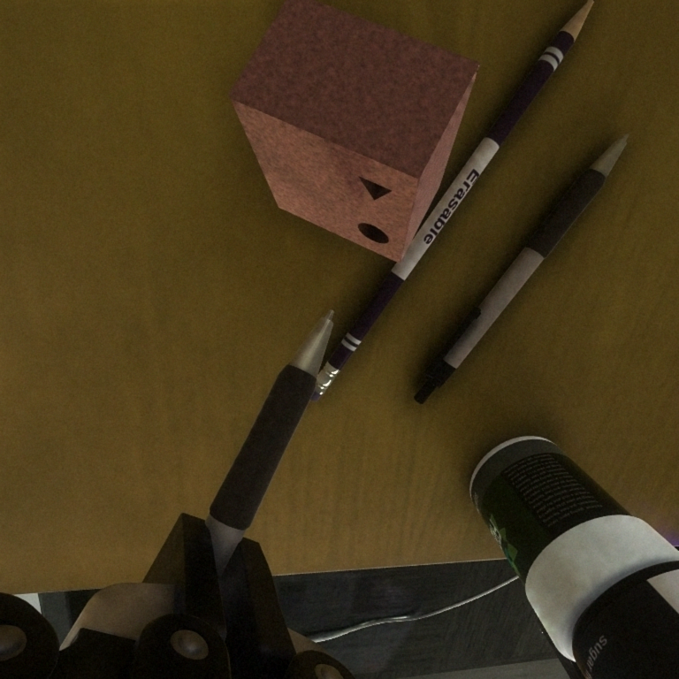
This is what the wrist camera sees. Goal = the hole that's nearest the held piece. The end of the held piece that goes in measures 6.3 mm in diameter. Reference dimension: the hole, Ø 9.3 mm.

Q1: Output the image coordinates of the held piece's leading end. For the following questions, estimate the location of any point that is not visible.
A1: (332, 310)

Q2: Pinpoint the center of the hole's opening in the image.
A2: (373, 233)

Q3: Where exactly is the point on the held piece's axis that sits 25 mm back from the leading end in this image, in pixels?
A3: (290, 395)

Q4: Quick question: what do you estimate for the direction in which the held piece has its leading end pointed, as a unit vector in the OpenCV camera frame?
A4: [0.41, -0.87, 0.27]

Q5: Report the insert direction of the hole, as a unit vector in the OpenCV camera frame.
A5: [0.46, -0.88, 0.12]

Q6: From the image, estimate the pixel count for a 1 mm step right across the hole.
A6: 3.7

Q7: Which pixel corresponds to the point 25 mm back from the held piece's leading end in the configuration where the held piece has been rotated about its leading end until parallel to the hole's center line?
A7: (287, 393)

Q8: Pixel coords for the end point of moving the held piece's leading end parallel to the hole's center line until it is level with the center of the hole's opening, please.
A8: (371, 236)

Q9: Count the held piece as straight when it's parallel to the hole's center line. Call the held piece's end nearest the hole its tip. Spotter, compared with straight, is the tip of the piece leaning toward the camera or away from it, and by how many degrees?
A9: Away from the camera, 9°

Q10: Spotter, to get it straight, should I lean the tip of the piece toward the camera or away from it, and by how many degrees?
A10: Toward the camera, 9°

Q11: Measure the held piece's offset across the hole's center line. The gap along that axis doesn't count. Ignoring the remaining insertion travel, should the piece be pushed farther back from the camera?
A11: No.

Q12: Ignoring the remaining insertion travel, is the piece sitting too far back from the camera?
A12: Yes.

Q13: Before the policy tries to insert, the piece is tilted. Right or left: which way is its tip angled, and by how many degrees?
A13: Left, 2 degrees

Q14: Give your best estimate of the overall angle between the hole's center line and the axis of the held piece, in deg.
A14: 9
